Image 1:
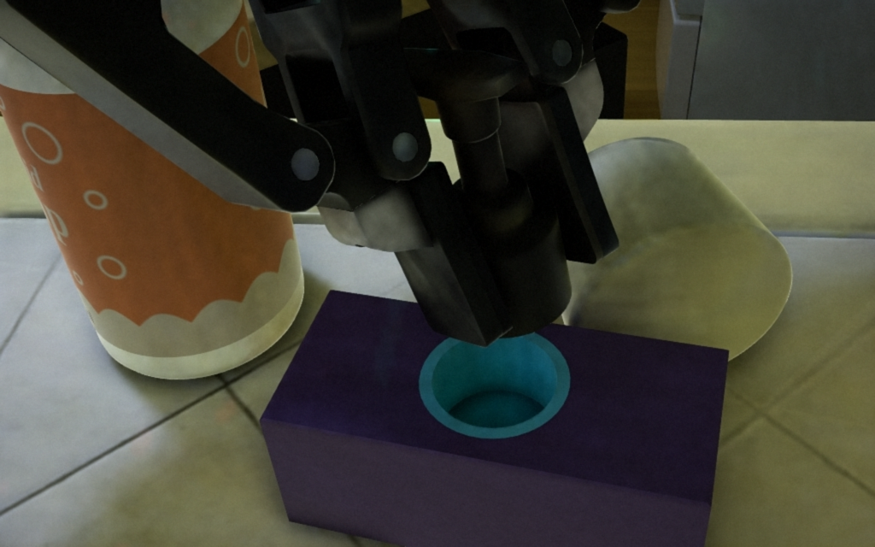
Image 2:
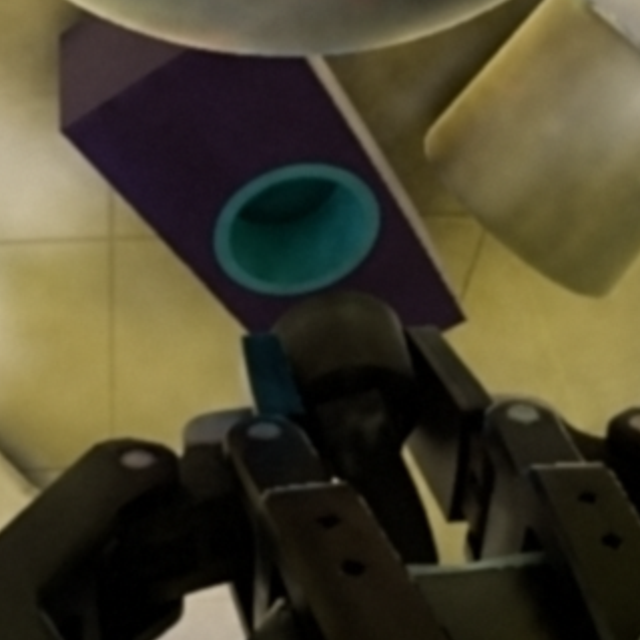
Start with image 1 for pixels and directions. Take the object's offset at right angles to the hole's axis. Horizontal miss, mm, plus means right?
4.4 mm
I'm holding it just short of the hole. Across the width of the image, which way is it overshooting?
To the right.
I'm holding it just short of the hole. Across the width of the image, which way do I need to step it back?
To the left.
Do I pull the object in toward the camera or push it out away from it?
Push it out away from the camera, 2.3 mm.
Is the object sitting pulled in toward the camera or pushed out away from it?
Pulled in toward the camera, 2.3 mm.
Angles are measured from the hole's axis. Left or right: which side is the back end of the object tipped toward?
Left
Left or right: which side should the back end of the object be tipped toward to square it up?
Right
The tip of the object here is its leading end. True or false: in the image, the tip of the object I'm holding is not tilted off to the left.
True
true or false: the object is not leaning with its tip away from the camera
true
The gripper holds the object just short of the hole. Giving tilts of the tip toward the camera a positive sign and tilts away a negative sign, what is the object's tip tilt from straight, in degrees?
+2.8°
